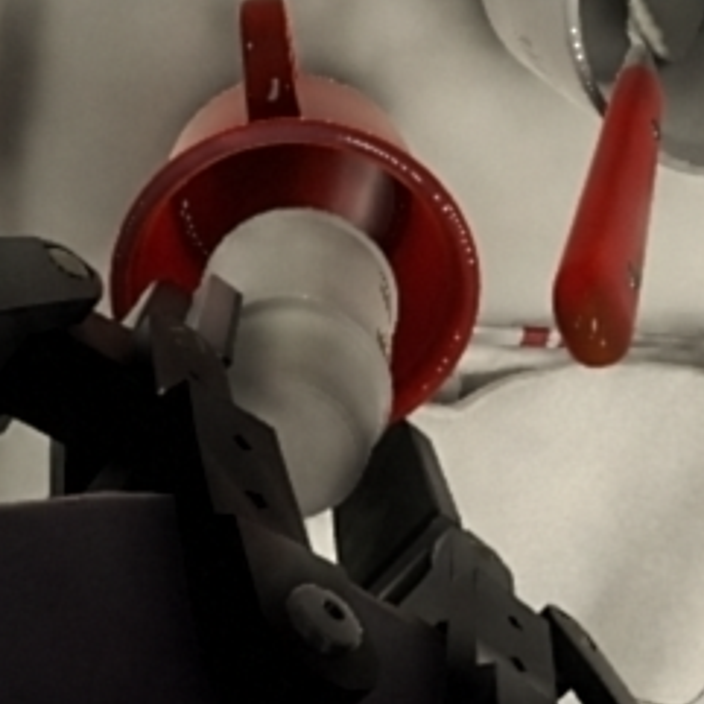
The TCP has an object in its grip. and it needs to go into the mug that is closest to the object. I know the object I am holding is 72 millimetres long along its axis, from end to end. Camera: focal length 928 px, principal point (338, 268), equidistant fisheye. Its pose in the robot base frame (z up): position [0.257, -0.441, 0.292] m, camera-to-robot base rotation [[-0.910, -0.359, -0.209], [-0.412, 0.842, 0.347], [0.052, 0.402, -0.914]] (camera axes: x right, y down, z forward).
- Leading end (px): (298, 302)

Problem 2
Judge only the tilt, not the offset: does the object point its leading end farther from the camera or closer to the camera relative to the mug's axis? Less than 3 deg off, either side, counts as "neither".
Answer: Farther

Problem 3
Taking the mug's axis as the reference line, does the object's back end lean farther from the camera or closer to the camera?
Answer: Closer

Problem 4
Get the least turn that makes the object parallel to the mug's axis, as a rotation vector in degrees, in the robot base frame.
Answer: [-3, -5, 0]

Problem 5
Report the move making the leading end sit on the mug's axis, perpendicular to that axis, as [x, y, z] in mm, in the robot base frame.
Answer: [-1.7, 5.2, 0.0]

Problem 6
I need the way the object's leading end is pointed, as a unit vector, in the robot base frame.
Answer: [-0.09, 0.06, -0.99]
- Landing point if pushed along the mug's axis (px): (298, 283)
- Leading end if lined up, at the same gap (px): (296, 323)
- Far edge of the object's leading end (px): (300, 390)
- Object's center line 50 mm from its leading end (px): (286, 399)

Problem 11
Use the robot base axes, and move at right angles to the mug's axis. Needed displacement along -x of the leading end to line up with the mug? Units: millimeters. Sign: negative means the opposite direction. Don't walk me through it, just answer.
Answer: 1.7

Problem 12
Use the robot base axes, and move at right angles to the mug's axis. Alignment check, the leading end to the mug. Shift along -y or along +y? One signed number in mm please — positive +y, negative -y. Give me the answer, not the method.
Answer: 5.2

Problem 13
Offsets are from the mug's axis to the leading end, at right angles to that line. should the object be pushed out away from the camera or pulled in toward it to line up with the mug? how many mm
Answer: pushed out away from the camera, 5.4 mm

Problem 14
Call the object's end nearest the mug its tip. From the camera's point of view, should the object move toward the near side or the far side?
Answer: Toward the far side.
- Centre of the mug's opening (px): (295, 303)
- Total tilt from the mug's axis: 6.1 deg
